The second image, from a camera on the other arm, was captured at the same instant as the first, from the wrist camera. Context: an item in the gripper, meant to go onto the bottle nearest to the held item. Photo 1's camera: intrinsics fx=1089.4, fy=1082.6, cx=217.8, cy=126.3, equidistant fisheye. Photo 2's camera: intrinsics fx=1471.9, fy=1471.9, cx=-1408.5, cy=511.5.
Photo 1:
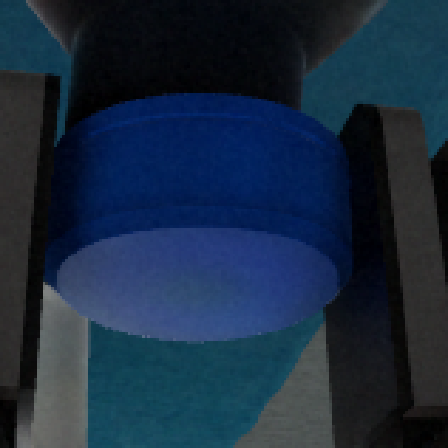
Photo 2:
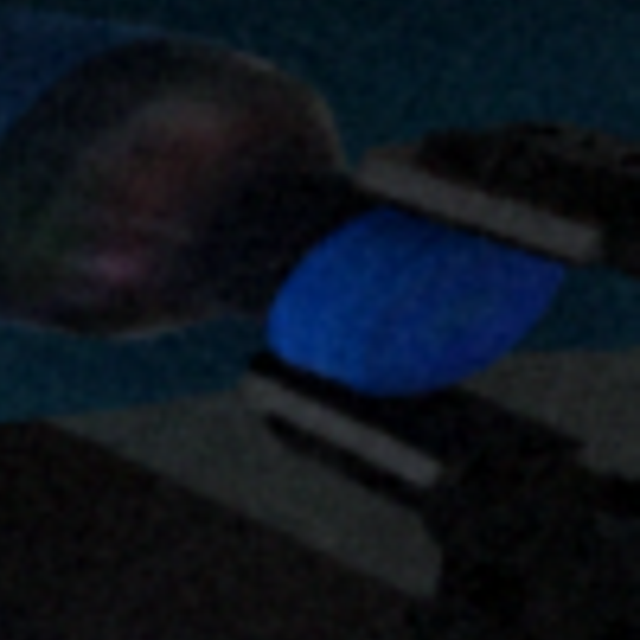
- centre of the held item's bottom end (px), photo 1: [198, 173]
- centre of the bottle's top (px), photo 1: [178, 156]
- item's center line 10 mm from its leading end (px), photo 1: [199, 250]
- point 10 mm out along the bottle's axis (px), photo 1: [171, 230]
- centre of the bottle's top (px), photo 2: [348, 264]
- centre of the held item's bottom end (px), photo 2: [375, 280]
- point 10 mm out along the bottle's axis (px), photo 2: [408, 282]
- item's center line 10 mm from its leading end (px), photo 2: [435, 304]
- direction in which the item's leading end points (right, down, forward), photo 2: [-0.03, -0.54, 0.84]
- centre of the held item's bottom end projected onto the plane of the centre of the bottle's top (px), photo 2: [356, 274]
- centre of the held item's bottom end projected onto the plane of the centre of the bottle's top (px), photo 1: [200, 149]
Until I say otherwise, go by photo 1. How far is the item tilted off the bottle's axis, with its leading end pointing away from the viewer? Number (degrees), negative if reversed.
+1
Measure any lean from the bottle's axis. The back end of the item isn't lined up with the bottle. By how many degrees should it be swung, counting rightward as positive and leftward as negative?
-5°
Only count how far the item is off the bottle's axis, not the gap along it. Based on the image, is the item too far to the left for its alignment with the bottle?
No
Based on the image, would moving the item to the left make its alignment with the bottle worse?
No
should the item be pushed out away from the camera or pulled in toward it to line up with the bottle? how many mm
pushed out away from the camera, 2.0 mm
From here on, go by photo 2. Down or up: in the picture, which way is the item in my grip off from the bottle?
down
